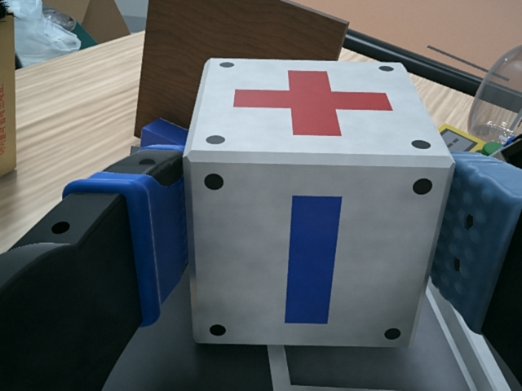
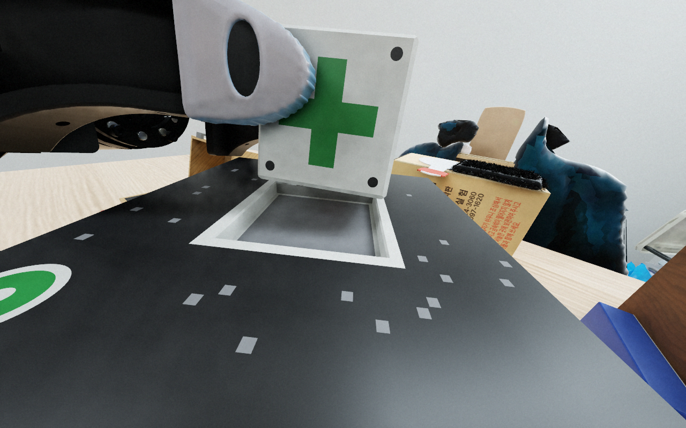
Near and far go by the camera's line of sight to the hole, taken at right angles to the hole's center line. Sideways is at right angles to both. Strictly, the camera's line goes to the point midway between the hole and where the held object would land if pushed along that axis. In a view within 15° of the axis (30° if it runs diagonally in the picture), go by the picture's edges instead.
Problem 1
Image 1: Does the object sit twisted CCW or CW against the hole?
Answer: It sits twisted 7° CW.
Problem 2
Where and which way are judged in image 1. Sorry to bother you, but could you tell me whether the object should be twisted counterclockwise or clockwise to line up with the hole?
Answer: Counterclockwise
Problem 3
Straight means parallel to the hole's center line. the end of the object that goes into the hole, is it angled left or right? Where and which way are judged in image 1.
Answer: right
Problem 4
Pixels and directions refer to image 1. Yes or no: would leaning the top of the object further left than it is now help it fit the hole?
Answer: no
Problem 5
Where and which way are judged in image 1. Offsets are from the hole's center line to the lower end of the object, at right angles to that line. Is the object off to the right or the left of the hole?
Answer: It's off to the left.
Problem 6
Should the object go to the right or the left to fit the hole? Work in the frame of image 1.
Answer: It should go to the right.
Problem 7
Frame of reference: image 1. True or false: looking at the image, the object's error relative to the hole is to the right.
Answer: False
